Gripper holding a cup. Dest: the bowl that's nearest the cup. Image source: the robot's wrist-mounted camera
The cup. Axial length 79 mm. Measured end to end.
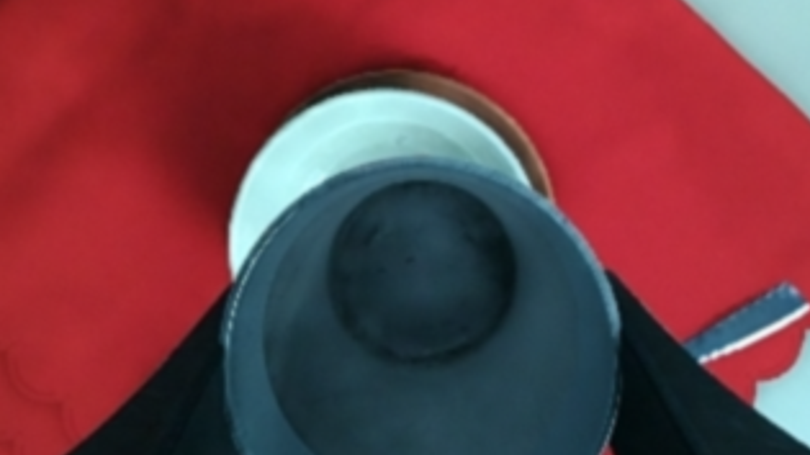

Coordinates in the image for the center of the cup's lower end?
[421, 269]

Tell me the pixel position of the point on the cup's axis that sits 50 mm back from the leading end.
[421, 316]

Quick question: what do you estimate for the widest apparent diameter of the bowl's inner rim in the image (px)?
298 px

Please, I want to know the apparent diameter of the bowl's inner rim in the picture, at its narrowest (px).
293 px

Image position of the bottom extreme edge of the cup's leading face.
[421, 362]

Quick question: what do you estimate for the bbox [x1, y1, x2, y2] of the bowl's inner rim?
[236, 98, 532, 393]

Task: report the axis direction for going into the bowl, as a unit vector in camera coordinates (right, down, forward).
[0.00, -0.03, 1.00]

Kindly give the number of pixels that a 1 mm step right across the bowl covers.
2.5

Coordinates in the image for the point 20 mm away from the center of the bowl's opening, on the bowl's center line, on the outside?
[382, 259]

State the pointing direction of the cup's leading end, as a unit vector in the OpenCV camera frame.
[0.00, 0.05, 1.00]

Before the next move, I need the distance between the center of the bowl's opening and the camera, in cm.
25.8 cm

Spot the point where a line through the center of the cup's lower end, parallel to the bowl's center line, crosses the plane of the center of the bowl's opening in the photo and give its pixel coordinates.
[422, 229]

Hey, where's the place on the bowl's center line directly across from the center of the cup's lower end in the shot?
[375, 291]

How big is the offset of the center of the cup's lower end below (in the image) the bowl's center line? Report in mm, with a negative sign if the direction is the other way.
-6.7

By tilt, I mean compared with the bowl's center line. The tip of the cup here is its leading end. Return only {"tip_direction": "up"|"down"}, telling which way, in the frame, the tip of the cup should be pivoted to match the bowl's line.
{"tip_direction": "up"}

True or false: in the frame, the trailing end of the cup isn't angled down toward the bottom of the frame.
True

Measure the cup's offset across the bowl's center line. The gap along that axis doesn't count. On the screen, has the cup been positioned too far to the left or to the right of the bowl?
It has been positioned too far to the right.

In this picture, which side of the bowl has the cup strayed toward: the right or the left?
It has strayed toward the right.

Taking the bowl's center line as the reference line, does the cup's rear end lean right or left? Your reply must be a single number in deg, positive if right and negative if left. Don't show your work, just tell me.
0
